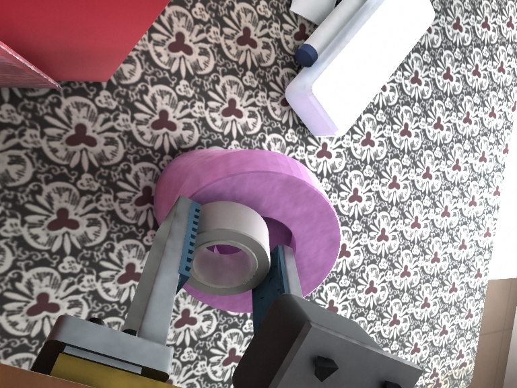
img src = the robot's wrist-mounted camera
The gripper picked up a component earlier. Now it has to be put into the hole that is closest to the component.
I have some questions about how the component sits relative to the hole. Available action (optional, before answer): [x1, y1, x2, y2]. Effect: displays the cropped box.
[100, 90, 330, 320]
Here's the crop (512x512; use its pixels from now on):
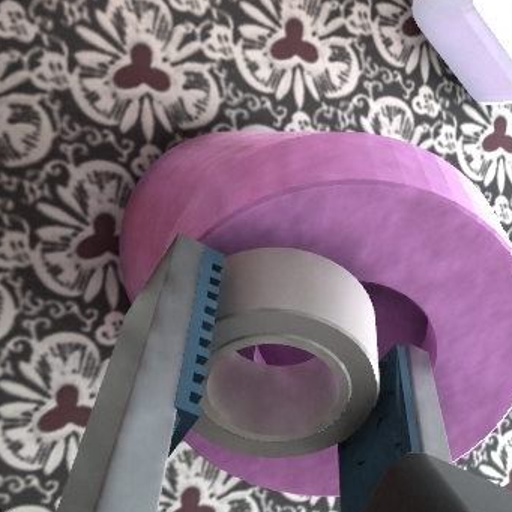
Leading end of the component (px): x=278, y=323
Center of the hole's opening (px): x=346, y=358
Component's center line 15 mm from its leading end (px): x=274, y=376
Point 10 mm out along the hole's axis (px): x=350, y=388
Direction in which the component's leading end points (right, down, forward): [-0.02, -0.58, 0.81]
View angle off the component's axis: 42 deg
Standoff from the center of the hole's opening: 4.2 mm
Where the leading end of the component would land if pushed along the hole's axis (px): x=278, y=311

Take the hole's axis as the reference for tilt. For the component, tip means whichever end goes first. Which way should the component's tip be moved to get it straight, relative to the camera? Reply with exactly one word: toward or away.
away

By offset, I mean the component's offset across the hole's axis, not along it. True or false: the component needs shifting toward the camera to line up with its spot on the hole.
False

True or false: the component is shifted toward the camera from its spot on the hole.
True

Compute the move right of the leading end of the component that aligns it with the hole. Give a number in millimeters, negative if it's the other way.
+13.7

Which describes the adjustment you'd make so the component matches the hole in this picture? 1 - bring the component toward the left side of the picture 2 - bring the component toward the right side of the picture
2

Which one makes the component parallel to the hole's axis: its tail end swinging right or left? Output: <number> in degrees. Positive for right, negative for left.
+4

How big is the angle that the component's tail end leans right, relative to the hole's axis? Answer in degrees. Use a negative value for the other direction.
-4
